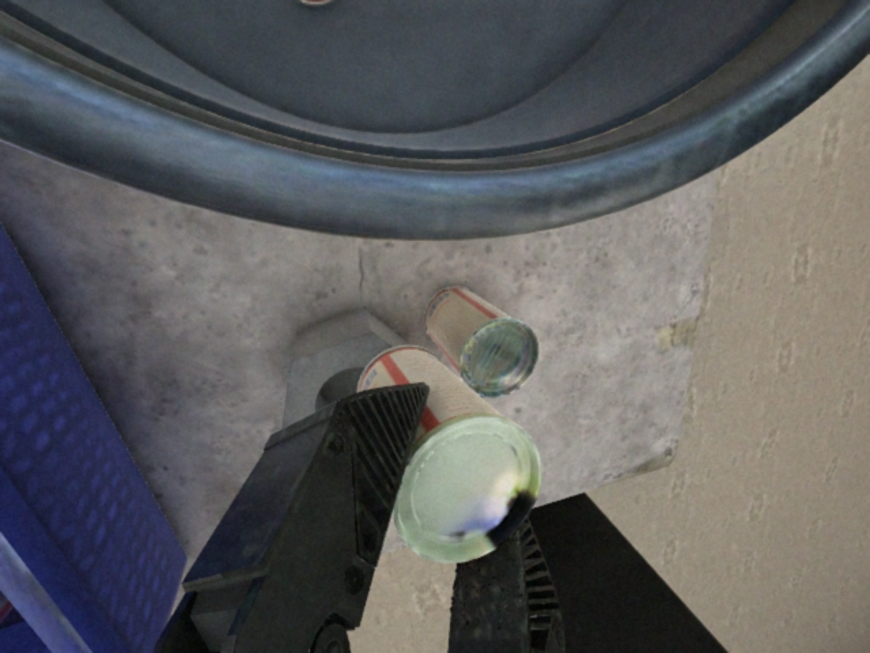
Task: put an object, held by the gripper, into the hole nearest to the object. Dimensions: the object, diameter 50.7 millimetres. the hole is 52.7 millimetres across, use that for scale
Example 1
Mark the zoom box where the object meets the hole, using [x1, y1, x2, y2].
[210, 183, 680, 653]
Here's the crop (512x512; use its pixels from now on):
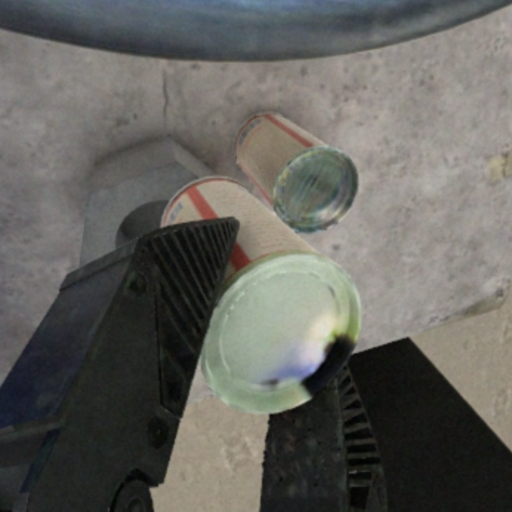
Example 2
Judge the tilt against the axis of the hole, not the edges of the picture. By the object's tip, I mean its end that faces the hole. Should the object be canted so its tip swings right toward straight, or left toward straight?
Right
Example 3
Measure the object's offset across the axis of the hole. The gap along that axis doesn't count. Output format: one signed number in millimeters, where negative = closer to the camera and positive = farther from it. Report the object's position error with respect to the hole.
-25
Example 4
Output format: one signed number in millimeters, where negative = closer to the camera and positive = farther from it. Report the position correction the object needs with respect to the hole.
25
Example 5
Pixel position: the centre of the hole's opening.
(161, 240)
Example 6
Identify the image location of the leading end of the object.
(212, 226)
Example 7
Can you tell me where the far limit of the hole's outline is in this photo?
(172, 276)
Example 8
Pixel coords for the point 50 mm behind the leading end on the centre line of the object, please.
(244, 274)
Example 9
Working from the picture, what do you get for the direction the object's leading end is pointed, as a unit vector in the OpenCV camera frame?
[-0.32, -0.20, 0.93]
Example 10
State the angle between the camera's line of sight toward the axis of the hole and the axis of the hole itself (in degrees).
30.2°
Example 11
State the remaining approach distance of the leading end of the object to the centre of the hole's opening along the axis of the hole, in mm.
44 mm
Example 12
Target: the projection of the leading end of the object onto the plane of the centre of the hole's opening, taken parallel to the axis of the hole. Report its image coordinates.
(197, 190)
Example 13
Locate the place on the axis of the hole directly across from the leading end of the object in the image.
(168, 285)
